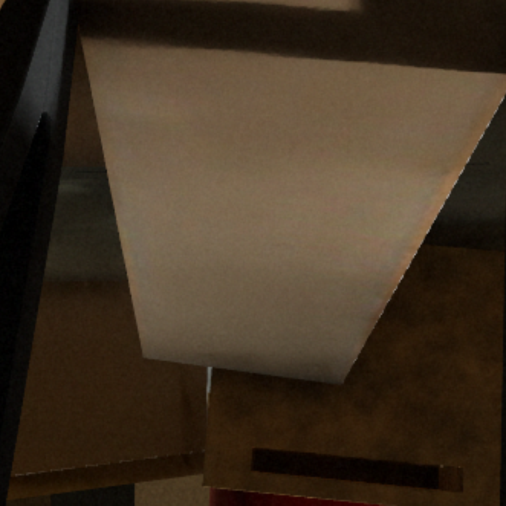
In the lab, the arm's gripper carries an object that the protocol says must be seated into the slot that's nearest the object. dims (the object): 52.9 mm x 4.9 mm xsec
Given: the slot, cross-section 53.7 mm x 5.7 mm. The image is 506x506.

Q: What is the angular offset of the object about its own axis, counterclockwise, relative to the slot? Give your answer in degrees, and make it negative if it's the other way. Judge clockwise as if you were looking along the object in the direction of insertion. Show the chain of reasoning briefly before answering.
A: Across its leading end, its midline runs from (144, 348) to (342, 375)
Matched to the slot, that would run from (143, 352) to (342, 371)
So it's rolled about 2° clockwise
So: -2

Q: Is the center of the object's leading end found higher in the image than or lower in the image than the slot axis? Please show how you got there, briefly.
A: Leading end at (242, 361), slot at (356, 469)
Gap along the axis ≈ 1.1 mm
Pushed straight in, it lands at (242, 362)
Its miss has a component of 107.7 px toward the top of the picture
Scale that way ≈ 4.24 px/mm
Offset = 107.7 / 4.24 = 25.4 mm
So: Higher

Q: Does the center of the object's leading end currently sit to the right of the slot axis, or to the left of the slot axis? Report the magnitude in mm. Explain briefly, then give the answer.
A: Leading end at (242, 361), slot at (356, 469)
Gap along the axis ≈ 1.1 mm
Pushed straight in, it lands at (242, 362)
Its miss has a component of 110.1 px left
Scale that way ≈ 3.84 px/mm
Offset = 110.1 / 3.84 = 28.7 mm
So: 28.7 mm left

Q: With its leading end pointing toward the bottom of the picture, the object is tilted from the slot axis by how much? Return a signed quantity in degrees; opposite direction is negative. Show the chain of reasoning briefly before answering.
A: Leading end at (242, 361)
50 mm back along its center line: (248, 318)
If it were straight, that would be at (246, 343)
The difference has a component of 25.0 px toward the top of the picture
At about 4.76 px/mm, that's 25.0 / 4.76 = 5.3 mm
Its tail end leans asin(5.3 / 50) = 6° that way, so its leading end points toward the bottom of the picture
So: 6

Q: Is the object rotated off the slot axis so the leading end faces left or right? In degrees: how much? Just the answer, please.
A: 1° left

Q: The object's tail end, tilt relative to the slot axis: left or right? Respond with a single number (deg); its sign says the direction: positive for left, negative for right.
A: -1
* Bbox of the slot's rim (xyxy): [250, 447, 463, 493]
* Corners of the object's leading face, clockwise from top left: (145, 339), (343, 365), (342, 385), (142, 358)
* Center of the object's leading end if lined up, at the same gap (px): (357, 469)
